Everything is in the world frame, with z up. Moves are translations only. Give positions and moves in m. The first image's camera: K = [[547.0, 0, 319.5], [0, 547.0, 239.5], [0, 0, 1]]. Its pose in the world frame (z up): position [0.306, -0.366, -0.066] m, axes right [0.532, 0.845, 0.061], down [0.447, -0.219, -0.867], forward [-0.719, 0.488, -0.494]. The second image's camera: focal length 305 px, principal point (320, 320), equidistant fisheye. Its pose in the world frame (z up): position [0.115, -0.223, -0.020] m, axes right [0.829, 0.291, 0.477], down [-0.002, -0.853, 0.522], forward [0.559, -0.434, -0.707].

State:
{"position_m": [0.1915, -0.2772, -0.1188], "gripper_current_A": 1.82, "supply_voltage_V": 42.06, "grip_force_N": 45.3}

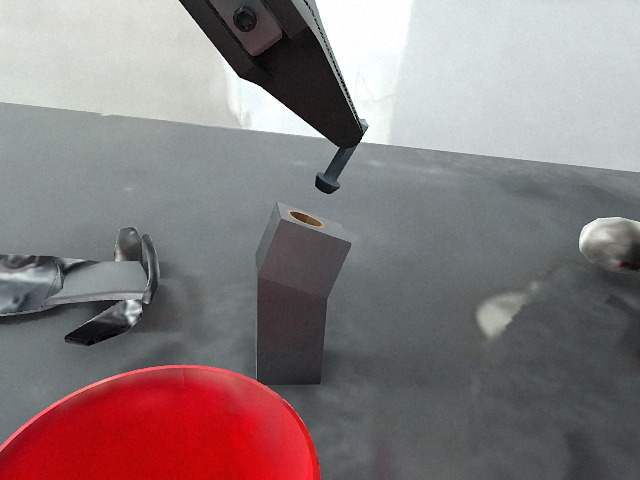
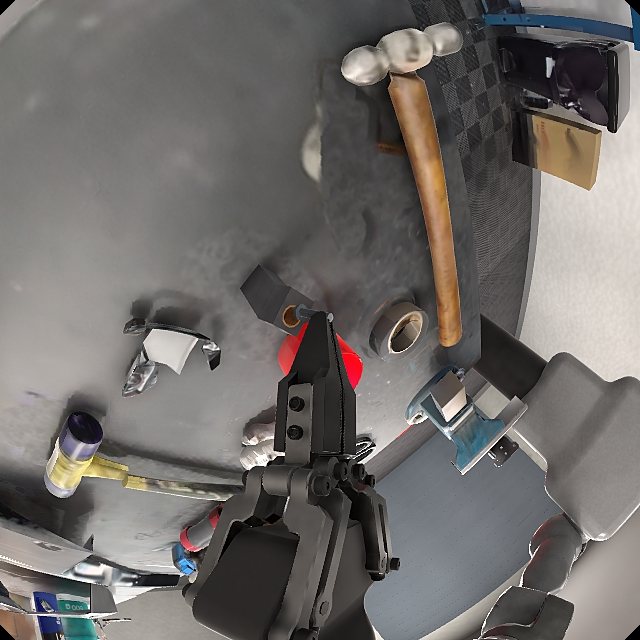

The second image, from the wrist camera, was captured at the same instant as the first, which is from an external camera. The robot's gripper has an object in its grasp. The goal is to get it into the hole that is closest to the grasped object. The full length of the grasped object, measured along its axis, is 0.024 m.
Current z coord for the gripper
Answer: -0.1188
